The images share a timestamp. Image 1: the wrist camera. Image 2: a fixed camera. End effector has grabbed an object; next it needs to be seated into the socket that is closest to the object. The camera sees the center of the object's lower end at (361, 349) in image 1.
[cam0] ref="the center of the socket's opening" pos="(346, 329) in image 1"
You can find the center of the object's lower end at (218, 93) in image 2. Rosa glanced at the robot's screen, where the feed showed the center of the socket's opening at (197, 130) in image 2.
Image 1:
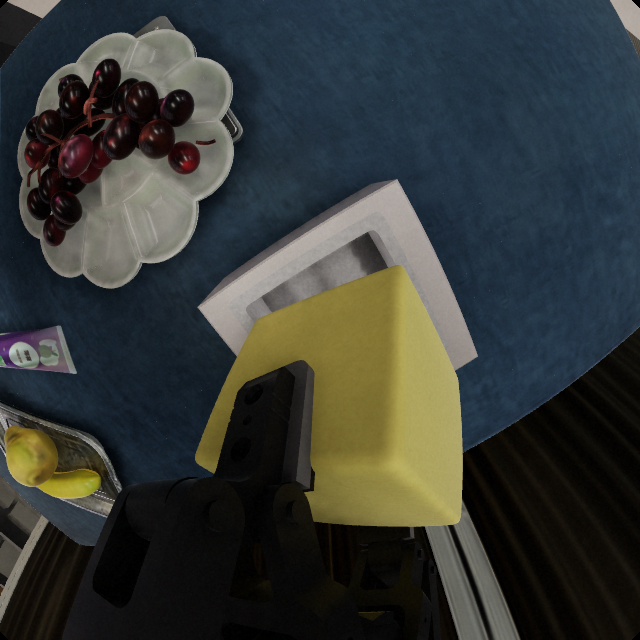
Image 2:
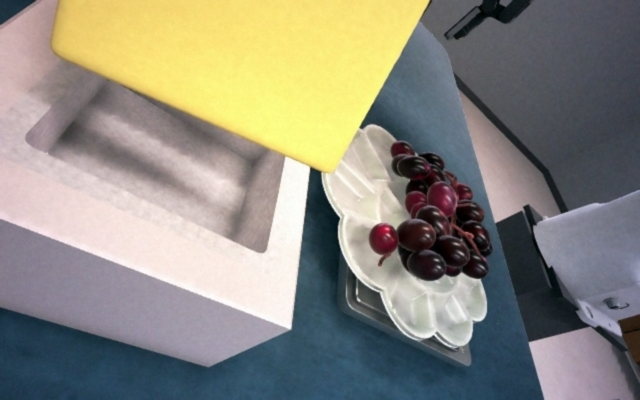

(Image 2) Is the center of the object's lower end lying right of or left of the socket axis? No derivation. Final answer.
Left

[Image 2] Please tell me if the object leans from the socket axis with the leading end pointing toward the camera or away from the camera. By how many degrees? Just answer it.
23° toward

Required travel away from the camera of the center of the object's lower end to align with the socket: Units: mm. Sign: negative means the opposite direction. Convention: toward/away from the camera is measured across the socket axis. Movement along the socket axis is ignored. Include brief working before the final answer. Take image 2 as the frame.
Image 2: leading end at (218, 93), socket at (197, 130)
Image 1: leading end at (361, 349), socket at (346, 329)
Let g be the gap along the axis, d the offset away from image 2's camera, and s the offset to the right in image 2
s ≈ -1.5 mm
In image 2 it looks 13.7 mm out along the axis: 0.74 g + 0.68 d = 13.7
In image 1 it looks 3.6 mm across the axis (right is positive): -0.99 d - 0.13 s = 3.6
Solving: g = 21.7 mm, d = -3.4 mm
Final answer: 3.4

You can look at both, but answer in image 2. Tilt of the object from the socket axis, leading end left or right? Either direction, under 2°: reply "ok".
Right

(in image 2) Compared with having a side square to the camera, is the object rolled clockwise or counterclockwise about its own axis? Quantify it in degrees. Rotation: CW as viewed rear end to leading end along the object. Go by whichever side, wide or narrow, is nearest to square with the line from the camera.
2° counterclockwise

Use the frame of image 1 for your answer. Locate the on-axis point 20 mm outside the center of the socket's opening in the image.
(352, 347)

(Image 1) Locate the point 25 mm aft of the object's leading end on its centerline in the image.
(352, 395)

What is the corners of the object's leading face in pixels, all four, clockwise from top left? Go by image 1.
(255, 317), (401, 259), (458, 376), (336, 401)

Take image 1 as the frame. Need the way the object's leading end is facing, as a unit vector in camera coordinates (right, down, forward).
[0.21, -0.68, 0.70]

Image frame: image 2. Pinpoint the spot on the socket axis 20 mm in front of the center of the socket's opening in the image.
(223, 95)

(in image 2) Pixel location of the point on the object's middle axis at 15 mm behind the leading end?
(236, 49)

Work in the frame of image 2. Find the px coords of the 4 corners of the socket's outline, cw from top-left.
(135, 17), (291, 124), (266, 257), (19, 141)

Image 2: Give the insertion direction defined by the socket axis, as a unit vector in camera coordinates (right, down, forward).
[-0.64, 0.48, 0.60]

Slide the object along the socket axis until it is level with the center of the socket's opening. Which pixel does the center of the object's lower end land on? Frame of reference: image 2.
(189, 133)

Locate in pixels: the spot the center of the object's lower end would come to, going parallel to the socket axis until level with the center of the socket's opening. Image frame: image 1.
(354, 329)
